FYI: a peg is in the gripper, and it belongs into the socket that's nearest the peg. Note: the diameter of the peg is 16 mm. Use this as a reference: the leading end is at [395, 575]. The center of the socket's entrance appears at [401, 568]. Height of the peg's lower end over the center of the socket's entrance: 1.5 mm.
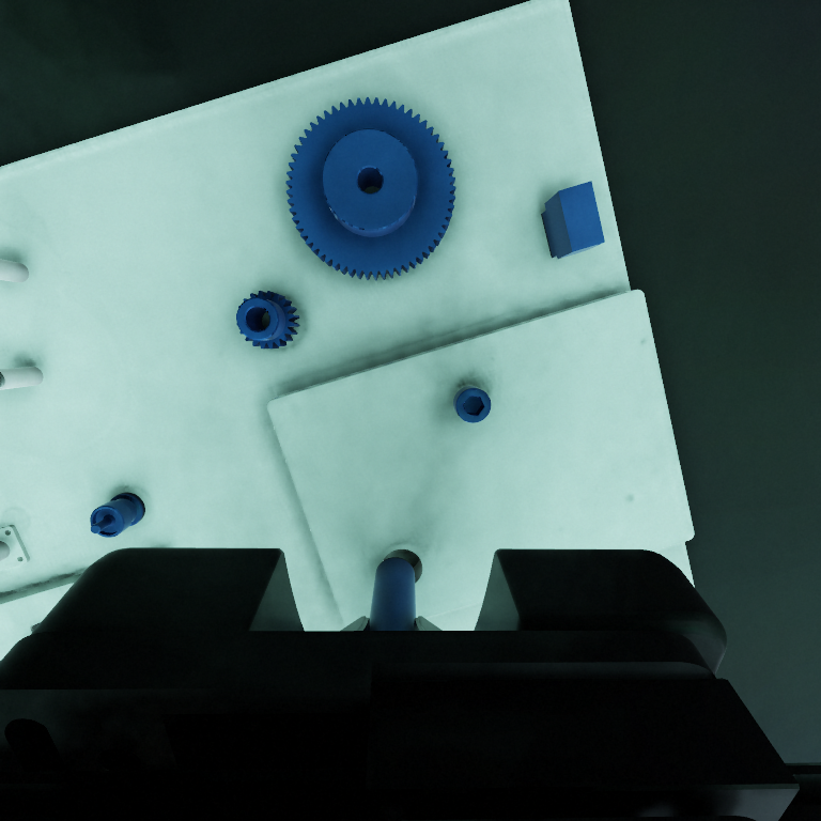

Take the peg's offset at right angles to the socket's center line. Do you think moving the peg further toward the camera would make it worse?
No
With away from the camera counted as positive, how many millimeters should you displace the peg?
-2 mm
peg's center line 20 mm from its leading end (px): [393, 602]
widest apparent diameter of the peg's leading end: 39 px
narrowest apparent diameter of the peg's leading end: 36 px
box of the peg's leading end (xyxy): [375, 556, 414, 593]
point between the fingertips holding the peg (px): [389, 627]
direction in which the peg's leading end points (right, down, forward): [-0.01, -0.15, 0.99]
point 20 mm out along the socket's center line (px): [402, 595]
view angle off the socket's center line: 27.9°
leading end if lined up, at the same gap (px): [401, 570]
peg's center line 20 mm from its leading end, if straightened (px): [395, 602]
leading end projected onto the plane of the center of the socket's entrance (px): [395, 573]
